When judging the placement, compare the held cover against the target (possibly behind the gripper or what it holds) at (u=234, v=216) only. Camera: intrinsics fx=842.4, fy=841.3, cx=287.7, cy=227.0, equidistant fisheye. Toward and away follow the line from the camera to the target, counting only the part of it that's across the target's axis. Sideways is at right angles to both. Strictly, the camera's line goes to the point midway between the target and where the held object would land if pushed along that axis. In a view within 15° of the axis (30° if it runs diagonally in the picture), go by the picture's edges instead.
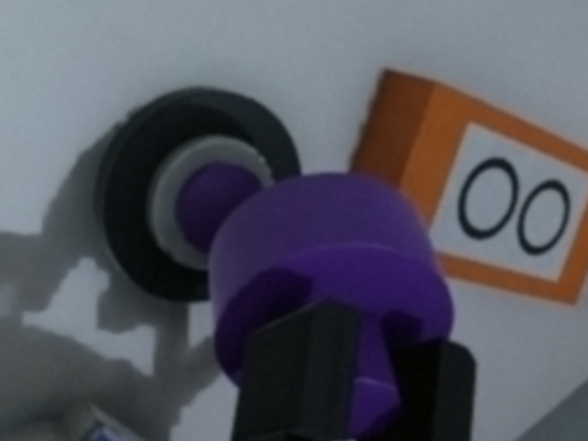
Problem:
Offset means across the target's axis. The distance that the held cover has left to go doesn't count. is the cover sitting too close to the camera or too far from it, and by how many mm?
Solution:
too close to the camera, 2.0 mm
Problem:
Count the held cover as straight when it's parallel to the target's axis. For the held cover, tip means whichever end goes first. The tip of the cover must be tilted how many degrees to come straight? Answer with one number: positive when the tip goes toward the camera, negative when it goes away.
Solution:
+7°
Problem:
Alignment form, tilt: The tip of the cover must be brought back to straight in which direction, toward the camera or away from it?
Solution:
The tip must be brought back 7° toward the camera.
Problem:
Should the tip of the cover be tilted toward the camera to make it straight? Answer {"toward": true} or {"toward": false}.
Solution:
{"toward": true}
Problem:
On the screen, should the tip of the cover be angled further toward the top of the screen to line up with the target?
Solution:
No
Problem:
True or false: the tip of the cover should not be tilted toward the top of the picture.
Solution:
True
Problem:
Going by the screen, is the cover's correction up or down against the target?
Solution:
The correction is down on the screen.
